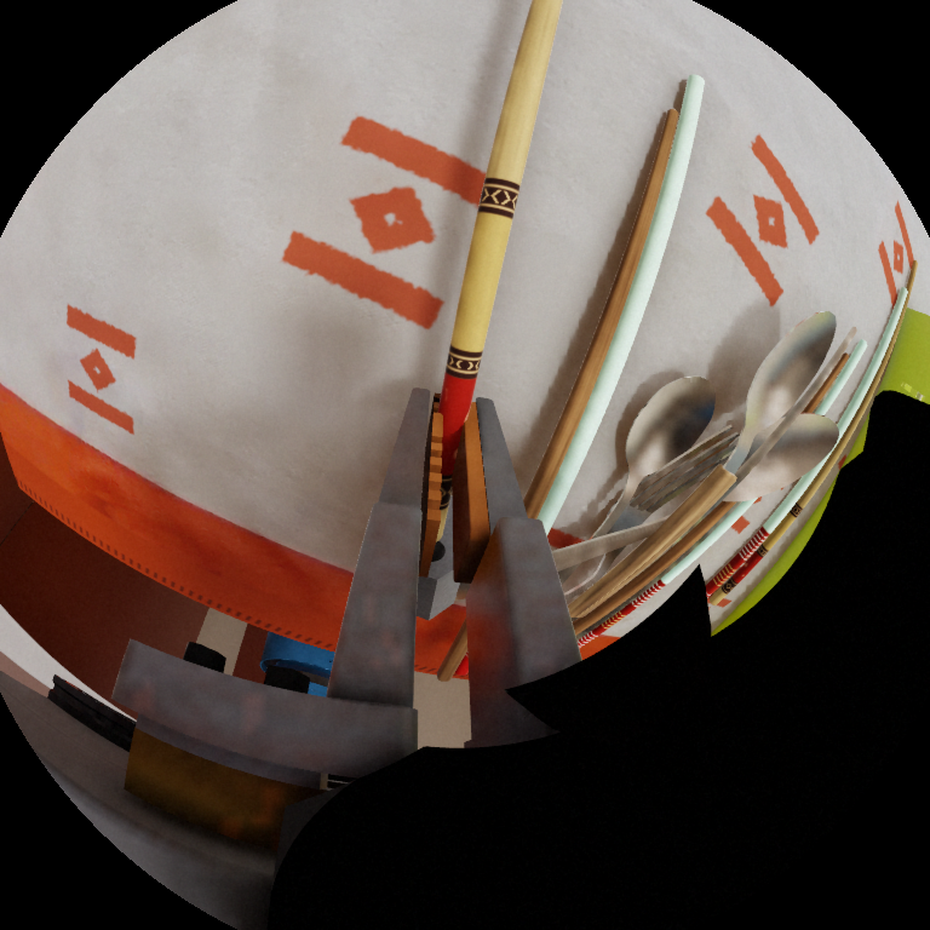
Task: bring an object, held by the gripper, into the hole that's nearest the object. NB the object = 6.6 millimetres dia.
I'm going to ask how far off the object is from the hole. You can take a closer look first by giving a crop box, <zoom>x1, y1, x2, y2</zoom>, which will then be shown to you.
<zoom>350, 470, 480, 600</zoom>
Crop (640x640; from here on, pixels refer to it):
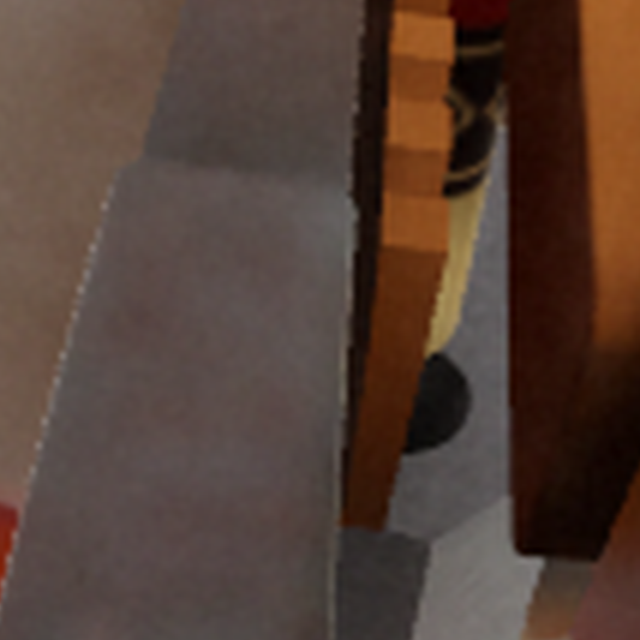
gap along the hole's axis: 2 mm
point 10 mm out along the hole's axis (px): x=416, y=267
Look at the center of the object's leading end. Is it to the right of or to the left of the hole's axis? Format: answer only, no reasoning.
left
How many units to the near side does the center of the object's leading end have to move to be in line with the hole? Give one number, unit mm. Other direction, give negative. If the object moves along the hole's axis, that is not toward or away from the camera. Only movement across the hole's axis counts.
3
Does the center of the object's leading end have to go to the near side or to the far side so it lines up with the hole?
near side
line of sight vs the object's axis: 43.6°
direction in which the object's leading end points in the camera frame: [-0.19, 0.81, 0.56]
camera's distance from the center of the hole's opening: 9.7 cm
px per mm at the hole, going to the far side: 13.8
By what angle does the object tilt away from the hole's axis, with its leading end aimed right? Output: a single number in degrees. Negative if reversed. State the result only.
-0.7
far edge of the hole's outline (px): x=403, y=337
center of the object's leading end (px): x=394, y=324
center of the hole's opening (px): x=394, y=393
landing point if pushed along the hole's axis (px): x=389, y=353
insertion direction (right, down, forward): [-0.18, 0.80, 0.57]
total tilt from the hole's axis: 1.1°
